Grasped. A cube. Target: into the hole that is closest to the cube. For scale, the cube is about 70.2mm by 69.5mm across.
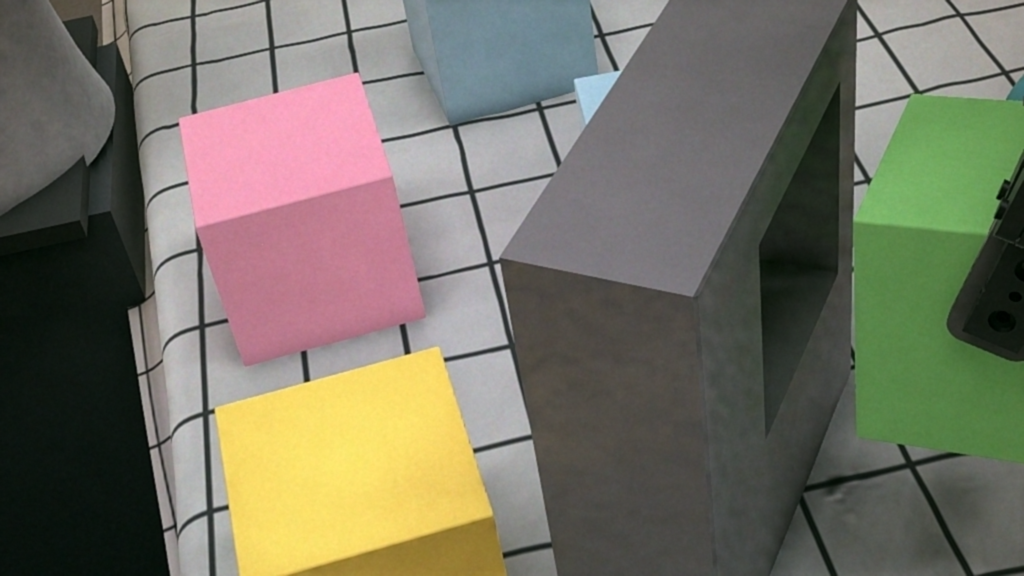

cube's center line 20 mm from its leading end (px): (957, 270)
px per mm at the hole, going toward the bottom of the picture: 3.6

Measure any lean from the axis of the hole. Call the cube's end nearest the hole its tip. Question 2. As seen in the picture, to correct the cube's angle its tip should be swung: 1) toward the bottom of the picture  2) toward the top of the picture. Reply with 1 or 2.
2

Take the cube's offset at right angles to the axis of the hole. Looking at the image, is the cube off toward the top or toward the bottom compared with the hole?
It's off toward the top of the image.

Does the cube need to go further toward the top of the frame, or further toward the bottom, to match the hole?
Further toward the bottom
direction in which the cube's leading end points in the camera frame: [-0.91, -0.12, 0.40]
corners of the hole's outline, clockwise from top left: (840, 80), (838, 273), (765, 440), (758, 245)
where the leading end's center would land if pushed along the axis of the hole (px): (807, 248)

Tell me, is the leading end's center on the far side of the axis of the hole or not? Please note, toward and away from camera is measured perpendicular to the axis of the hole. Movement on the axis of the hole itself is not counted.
yes

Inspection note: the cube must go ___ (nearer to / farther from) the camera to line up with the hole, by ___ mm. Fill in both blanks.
Nearer to, 2.9 mm

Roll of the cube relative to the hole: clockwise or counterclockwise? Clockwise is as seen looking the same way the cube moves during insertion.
clockwise

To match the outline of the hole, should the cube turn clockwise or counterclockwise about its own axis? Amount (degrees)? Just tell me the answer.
counterclockwise, 8 degrees

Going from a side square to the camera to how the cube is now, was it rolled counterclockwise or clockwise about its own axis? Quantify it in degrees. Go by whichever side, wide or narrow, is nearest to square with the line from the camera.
counterclockwise, 33 degrees
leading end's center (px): (883, 262)

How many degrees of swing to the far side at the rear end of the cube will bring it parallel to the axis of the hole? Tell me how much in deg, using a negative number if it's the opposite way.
1
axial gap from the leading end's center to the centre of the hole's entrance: 21.5 mm
